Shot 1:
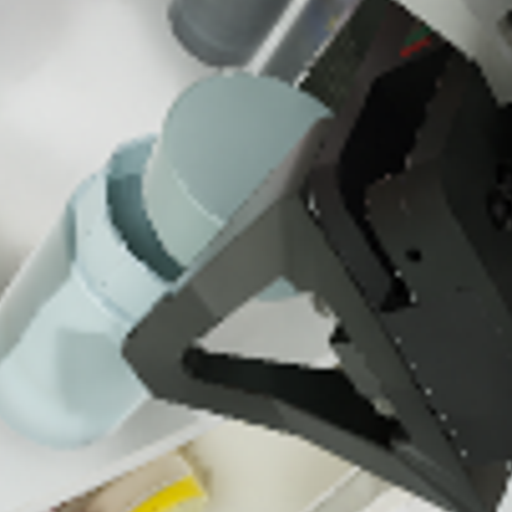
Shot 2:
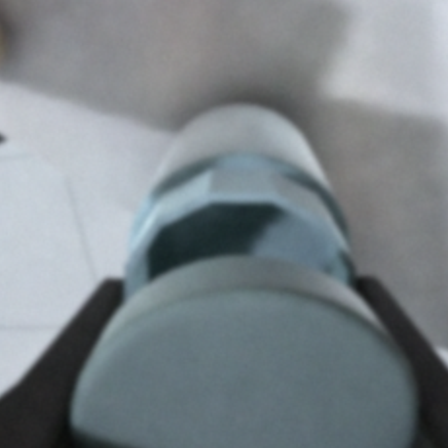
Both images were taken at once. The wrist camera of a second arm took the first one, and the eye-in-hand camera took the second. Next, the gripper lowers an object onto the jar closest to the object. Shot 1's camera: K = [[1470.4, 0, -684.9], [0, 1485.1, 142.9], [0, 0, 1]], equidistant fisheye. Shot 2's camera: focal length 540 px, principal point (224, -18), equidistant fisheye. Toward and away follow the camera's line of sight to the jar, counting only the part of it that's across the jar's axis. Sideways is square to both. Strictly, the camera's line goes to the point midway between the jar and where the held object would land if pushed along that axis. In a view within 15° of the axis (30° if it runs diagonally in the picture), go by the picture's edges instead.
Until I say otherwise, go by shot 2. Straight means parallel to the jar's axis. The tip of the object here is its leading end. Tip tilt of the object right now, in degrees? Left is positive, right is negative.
+1.7°
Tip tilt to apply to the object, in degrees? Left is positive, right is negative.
-1.7°
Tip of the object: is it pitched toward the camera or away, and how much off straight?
Away, 9.6°
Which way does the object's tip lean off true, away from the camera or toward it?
Away
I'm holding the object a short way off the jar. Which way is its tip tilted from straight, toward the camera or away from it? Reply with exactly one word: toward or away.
away
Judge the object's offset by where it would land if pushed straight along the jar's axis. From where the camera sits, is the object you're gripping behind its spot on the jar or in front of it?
Behind
